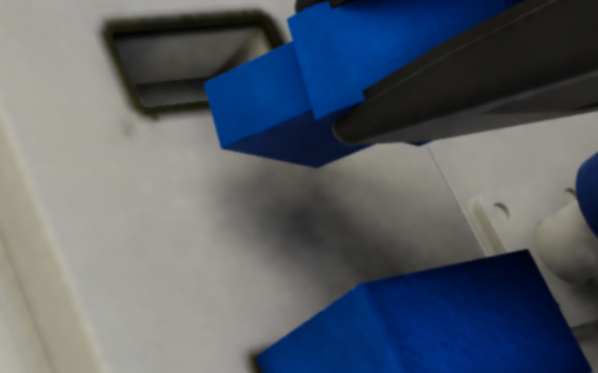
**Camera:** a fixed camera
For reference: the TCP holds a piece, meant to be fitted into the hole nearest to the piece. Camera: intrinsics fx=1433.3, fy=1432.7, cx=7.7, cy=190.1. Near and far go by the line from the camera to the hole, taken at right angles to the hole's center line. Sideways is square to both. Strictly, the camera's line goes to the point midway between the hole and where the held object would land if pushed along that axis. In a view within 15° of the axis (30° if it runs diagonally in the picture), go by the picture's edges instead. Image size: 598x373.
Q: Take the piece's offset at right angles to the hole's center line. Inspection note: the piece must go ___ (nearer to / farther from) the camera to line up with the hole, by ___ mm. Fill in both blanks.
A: Farther from, 9.9 mm
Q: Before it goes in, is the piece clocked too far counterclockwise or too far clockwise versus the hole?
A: clockwise
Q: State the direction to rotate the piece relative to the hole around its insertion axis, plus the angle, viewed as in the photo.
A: counterclockwise, 2.7°
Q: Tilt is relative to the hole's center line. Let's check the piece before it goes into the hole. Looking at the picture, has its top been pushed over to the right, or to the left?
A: Right
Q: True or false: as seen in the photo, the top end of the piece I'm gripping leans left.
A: False
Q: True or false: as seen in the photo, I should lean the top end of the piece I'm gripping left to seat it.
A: True
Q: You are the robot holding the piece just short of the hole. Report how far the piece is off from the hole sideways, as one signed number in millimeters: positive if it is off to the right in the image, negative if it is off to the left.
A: +8.3 mm
